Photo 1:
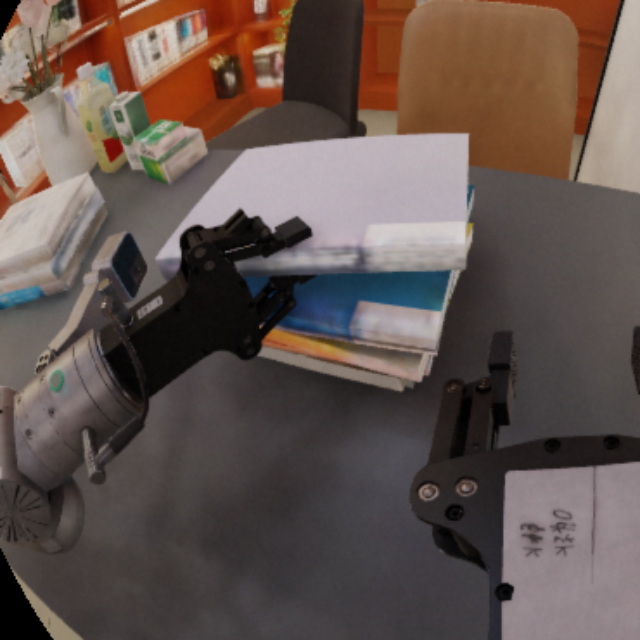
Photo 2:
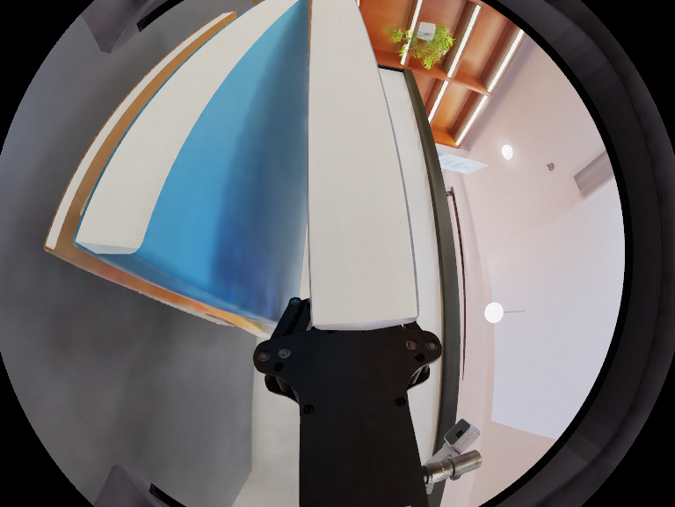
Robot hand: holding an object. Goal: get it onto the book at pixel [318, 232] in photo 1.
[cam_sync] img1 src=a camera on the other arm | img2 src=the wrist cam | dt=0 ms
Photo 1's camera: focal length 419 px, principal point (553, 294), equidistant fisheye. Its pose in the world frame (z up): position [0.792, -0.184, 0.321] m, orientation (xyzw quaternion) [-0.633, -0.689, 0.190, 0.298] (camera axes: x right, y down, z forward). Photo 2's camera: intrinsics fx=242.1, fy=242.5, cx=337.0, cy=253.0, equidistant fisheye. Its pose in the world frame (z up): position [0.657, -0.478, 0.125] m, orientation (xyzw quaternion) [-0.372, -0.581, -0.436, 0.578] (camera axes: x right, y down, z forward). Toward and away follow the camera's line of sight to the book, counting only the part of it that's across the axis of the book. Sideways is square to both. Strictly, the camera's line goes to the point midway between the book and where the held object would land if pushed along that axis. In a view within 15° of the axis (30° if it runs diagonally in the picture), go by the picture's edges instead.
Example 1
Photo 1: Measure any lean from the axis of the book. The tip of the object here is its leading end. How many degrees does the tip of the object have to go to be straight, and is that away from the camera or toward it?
7°, away from the camera
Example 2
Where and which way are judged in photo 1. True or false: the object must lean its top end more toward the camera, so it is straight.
True
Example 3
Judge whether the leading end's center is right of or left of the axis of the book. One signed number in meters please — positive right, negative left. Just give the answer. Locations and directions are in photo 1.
+0.012
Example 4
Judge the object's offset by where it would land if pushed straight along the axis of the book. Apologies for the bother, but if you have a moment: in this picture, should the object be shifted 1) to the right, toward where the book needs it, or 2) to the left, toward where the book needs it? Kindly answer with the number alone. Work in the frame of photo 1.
2
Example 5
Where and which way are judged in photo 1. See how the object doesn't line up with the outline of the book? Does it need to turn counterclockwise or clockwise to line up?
clockwise
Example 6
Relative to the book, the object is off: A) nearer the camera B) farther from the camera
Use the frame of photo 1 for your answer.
B
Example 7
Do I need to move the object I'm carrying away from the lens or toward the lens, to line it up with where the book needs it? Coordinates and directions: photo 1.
I need to move it toward the lens.
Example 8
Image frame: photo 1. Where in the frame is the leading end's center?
(326, 205)
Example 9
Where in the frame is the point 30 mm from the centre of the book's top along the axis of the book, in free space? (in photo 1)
(311, 202)
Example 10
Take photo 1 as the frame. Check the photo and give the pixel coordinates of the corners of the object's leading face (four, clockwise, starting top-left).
(251, 168), (468, 154), (465, 271), (166, 282)
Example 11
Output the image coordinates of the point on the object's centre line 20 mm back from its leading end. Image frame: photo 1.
(322, 182)
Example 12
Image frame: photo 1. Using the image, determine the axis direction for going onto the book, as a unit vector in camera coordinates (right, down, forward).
[-0.17, 0.64, 0.75]
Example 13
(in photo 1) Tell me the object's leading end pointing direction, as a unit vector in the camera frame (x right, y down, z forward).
[-0.11, 0.73, 0.68]
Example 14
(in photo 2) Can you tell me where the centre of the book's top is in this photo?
(294, 197)
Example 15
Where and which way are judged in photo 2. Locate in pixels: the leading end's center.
(321, 187)
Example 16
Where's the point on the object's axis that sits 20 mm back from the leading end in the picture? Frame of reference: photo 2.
(348, 186)
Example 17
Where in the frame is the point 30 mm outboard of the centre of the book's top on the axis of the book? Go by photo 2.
(338, 201)
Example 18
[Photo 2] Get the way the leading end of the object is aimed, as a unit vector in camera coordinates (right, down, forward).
[-1.00, 0.05, -0.03]
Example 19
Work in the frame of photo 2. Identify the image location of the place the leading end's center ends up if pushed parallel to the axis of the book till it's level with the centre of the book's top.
(297, 186)
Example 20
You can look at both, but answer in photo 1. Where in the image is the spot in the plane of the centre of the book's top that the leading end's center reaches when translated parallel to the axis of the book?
(330, 221)
